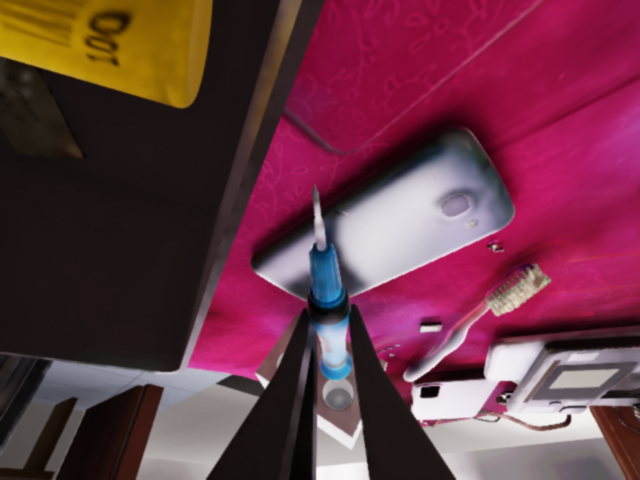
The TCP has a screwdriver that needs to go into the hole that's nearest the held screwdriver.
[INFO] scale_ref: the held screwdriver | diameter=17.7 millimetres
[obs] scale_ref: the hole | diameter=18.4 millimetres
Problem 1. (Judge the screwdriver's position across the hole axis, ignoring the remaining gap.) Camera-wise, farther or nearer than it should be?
Farther

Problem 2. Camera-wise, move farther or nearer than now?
Nearer

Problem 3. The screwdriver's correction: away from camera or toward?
Toward the camera.
